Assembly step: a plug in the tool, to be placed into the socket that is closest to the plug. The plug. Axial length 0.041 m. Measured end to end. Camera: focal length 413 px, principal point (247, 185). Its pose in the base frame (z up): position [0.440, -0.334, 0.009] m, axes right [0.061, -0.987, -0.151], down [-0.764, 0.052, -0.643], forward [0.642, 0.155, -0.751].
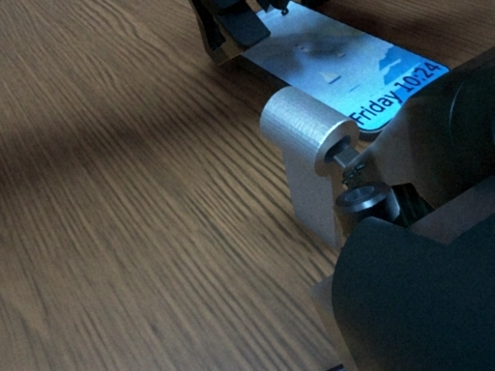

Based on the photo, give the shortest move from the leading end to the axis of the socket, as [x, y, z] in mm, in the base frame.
[0.2, -0.2, 0.0]

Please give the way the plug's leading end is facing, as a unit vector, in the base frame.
[0.85, 0.53, 0.00]

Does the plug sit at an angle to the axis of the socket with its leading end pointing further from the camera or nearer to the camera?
further

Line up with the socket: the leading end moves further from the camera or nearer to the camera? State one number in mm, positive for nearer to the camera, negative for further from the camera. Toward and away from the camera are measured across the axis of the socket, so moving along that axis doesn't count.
-0.2

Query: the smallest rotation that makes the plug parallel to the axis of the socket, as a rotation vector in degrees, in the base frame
[0, 0, 11]

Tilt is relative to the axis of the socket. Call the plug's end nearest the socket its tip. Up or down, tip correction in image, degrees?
Down 8°

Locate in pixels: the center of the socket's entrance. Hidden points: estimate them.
(337, 149)

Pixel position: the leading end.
(342, 153)

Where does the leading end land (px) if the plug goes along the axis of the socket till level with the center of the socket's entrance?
(336, 149)
